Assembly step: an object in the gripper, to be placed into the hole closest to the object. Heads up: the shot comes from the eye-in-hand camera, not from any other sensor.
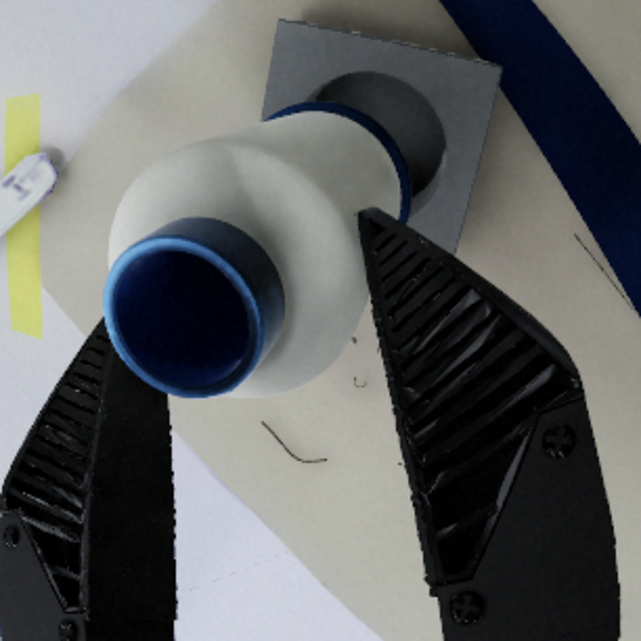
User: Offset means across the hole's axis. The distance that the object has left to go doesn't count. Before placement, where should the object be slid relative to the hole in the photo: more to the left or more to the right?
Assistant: It should be slid more to the right.

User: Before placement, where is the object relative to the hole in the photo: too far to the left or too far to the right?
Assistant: It's too far to the left.

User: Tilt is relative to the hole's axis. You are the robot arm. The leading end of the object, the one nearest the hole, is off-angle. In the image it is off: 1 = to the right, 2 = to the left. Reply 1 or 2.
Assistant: 1

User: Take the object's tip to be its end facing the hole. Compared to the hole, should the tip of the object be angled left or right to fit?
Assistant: Left.

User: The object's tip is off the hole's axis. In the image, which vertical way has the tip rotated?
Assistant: Down

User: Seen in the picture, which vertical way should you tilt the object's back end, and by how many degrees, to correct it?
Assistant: Down, 3°

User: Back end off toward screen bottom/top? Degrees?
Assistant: Toward screen top, 3°

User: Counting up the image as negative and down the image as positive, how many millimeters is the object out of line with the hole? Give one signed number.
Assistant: +7 mm

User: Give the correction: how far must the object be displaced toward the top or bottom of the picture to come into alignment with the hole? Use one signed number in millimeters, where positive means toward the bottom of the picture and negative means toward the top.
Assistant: -7 mm
